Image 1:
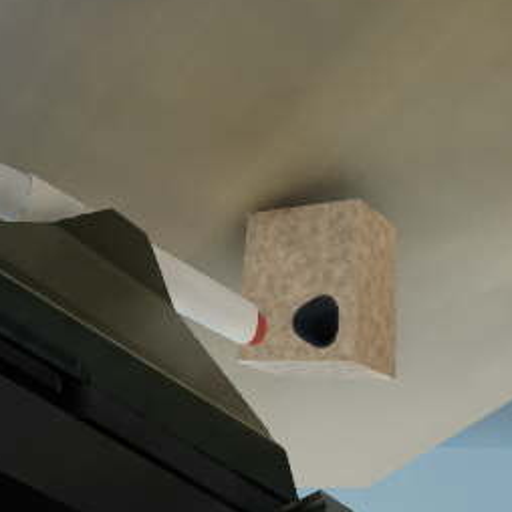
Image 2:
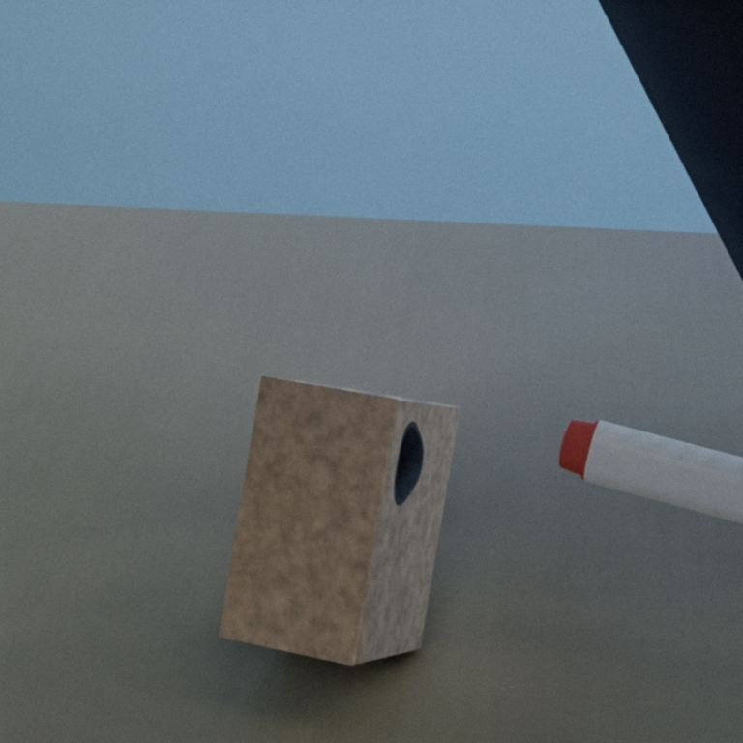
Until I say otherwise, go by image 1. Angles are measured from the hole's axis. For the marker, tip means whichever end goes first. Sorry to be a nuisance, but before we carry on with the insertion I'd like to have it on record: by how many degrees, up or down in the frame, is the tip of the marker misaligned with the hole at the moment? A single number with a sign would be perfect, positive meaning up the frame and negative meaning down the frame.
-3.8°
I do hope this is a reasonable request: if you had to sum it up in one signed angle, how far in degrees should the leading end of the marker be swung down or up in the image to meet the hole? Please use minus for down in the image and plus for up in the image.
+3.8°
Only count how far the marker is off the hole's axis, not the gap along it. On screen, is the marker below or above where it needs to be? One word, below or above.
below
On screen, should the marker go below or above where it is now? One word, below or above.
above
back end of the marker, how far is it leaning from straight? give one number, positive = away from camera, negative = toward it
+4.3°
